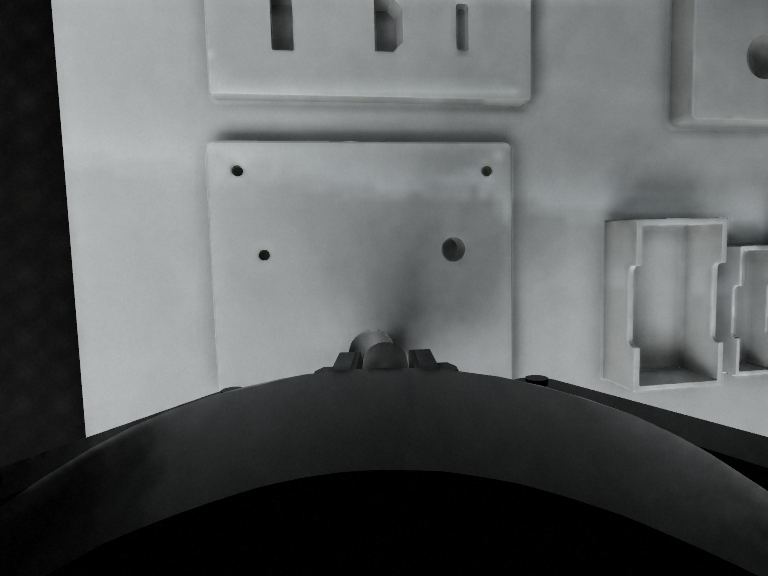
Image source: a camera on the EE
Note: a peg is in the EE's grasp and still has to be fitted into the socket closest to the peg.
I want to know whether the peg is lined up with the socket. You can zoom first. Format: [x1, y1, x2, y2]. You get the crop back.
[320, 310, 430, 420]
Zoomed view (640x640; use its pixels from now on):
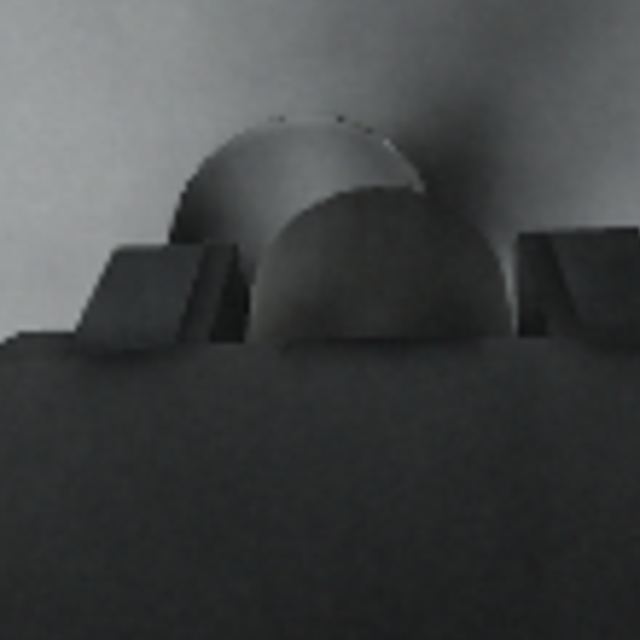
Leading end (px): (380, 309)
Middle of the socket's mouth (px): (304, 250)
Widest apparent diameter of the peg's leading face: 259 px
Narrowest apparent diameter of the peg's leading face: 247 px
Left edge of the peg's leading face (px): (250, 308)
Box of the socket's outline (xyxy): [169, 119, 435, 382]
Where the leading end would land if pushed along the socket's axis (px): (364, 288)
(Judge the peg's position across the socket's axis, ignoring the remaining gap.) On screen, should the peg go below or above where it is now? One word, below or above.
above
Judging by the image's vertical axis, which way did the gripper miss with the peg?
Down
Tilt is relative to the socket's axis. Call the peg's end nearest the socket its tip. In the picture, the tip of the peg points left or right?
right
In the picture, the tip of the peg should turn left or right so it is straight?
left
